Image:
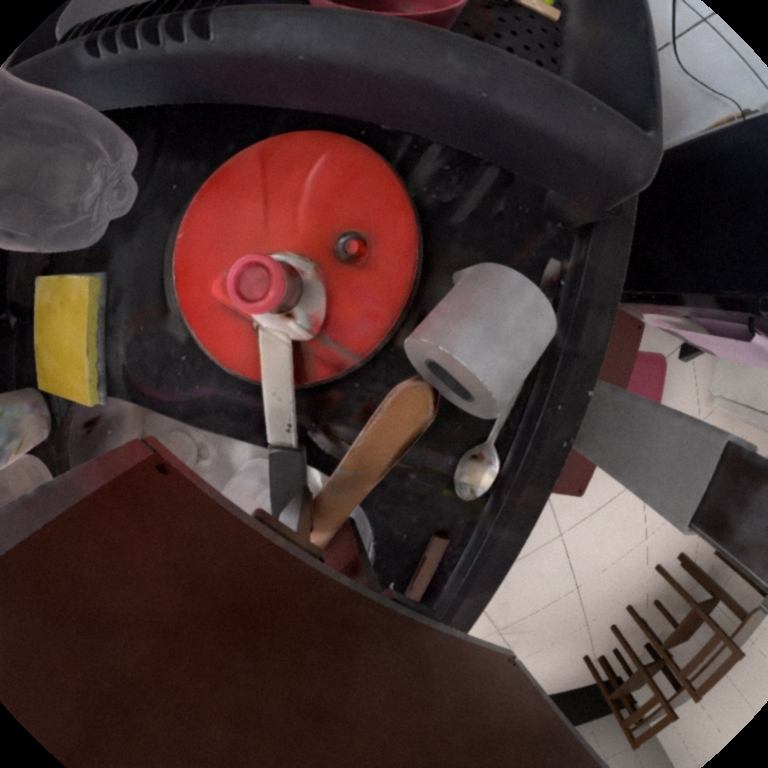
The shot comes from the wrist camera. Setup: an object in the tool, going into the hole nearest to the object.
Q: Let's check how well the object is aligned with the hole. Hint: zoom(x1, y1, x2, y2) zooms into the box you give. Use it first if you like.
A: zoom(320, 290, 540, 510)
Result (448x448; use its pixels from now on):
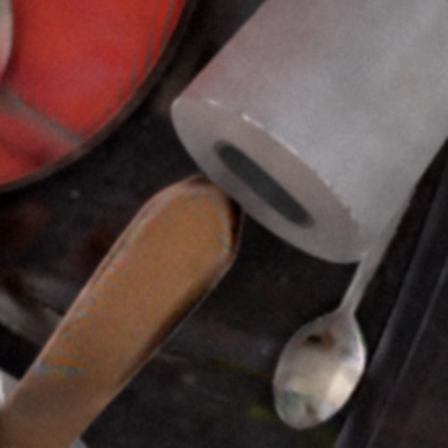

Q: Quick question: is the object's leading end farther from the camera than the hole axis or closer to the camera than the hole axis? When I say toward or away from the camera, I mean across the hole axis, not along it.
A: farther

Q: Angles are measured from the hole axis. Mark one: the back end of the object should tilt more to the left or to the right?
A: left

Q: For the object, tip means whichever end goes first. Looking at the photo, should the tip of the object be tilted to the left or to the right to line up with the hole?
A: To the right.
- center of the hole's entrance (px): x=263, y=185
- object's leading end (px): x=220, y=192
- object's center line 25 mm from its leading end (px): x=163, y=266
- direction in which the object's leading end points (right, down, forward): [0.61, -0.76, 0.20]
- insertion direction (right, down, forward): [0.65, -0.74, 0.18]
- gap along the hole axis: 6 mm
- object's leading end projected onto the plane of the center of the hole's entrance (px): x=233, y=177
